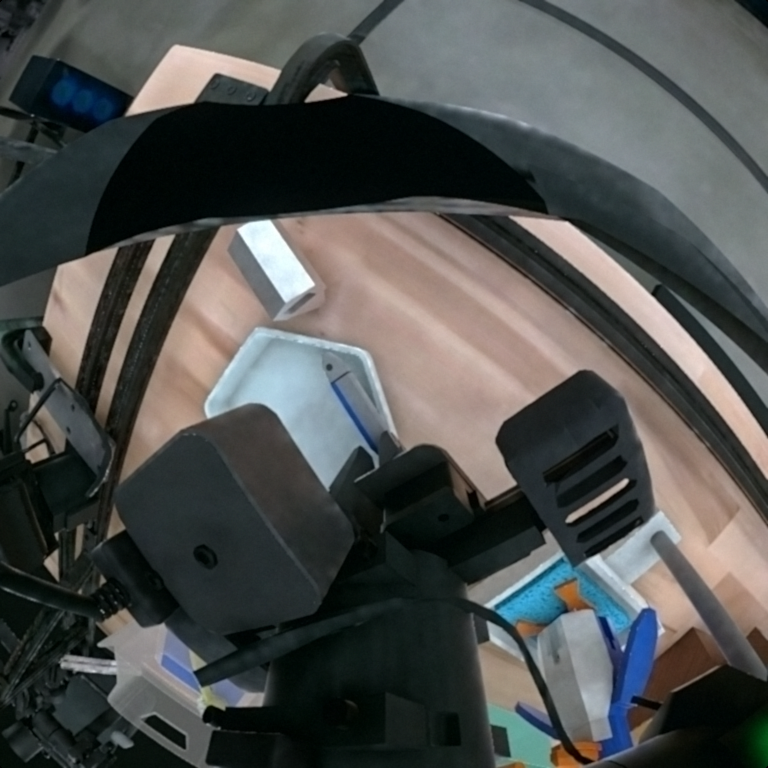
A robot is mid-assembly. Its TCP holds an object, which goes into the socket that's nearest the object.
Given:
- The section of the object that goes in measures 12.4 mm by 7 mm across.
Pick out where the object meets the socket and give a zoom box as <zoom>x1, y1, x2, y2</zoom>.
<zoom>230, 280, 400, 450</zoom>
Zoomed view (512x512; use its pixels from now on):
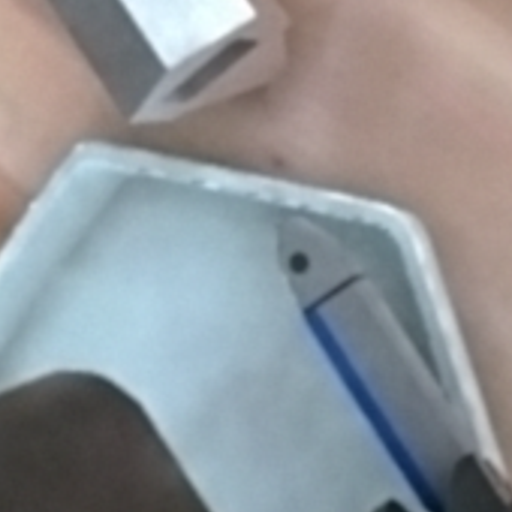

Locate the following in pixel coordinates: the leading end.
[286, 220]

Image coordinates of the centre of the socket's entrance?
[210, 71]

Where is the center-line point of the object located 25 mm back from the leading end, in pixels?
[363, 342]

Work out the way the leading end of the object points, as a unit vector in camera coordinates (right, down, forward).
[-0.54, -0.84, 0.04]

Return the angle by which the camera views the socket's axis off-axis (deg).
75

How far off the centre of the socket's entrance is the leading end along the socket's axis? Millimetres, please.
28.1 mm

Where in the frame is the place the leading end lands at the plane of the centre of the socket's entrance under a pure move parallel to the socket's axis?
[196, 89]

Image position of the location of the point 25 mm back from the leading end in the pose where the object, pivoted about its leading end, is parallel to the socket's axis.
[369, 339]

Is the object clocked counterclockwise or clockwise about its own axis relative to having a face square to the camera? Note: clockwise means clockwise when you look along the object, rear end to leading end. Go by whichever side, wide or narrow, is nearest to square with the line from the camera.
counterclockwise

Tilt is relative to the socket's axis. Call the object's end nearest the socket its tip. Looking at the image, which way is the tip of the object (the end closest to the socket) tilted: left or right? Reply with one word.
right

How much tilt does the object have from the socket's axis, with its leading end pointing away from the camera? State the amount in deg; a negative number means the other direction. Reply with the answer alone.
5

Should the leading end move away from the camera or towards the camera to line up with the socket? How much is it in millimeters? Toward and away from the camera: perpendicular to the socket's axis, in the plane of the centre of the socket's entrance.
4.9 mm towards
